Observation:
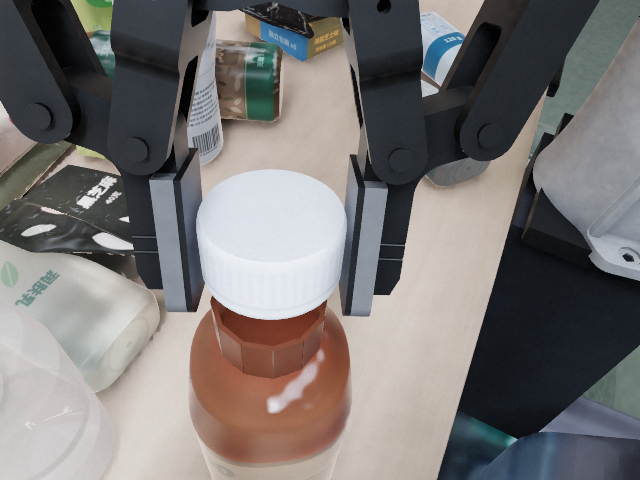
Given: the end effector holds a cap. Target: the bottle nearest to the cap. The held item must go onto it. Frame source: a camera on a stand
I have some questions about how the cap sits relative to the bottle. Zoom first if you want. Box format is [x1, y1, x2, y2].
[170, 150, 380, 360]
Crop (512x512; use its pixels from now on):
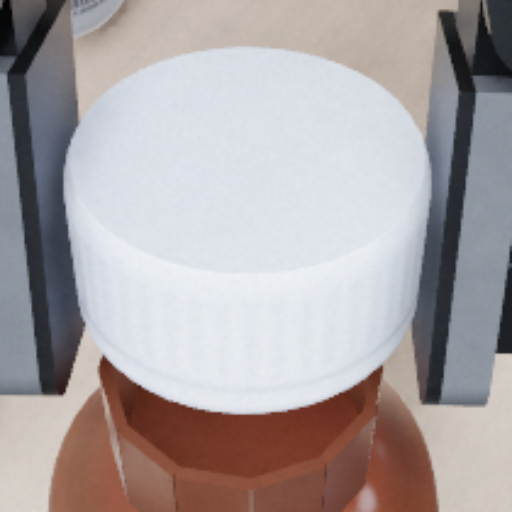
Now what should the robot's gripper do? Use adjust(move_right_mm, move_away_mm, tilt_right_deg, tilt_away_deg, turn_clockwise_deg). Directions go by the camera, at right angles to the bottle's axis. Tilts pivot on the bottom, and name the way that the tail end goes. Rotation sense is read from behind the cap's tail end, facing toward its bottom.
adjust(-0.9, -6.1, 0, -7, 0)
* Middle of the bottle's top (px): x=243, y=360
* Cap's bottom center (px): x=250, y=287
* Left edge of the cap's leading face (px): x=81, y=289
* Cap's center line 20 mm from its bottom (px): x=250, y=154
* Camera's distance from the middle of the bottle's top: 14.4 cm
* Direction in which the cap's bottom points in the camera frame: [-0.06, 0.73, 0.68]
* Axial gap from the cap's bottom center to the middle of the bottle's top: 6 mm
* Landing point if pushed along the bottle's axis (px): x=250, y=316
